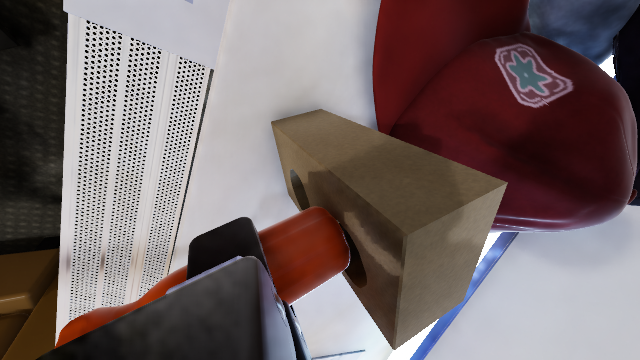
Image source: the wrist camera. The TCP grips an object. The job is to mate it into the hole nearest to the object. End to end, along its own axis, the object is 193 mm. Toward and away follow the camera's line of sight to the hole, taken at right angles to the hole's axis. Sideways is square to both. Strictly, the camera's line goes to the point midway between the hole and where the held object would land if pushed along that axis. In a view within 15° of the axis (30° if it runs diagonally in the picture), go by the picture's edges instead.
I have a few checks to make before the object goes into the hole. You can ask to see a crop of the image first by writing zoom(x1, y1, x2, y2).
zoom(230, 120, 420, 310)
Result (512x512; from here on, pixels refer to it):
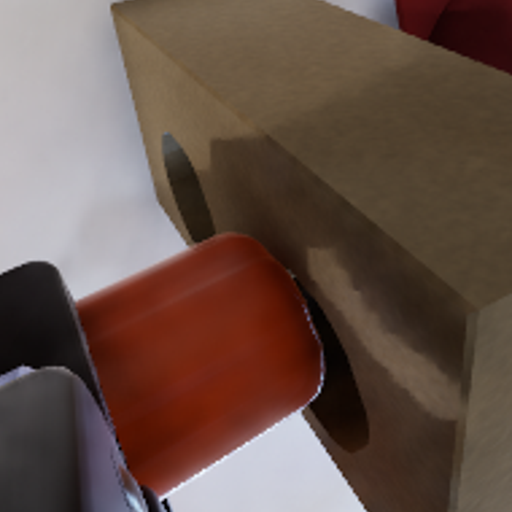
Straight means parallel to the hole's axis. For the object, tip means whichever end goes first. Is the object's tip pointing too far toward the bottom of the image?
No
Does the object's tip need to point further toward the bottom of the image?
Yes
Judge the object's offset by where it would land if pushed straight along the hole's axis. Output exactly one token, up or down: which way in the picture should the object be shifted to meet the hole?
down
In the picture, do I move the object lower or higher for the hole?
Move it lower in the picture.
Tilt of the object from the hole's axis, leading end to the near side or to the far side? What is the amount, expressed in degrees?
Far side, 1.5°
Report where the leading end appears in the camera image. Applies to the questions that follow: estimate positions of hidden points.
(283, 306)
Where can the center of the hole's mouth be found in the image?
(309, 356)
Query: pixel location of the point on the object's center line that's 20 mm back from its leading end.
(169, 369)
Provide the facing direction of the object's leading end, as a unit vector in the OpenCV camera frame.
[0.86, -0.37, 0.35]
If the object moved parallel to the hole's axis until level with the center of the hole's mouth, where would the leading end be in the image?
(287, 305)
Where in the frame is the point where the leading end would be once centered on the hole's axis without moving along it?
(305, 358)
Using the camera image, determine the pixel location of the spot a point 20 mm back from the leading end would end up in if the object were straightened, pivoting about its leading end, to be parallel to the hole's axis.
(165, 361)
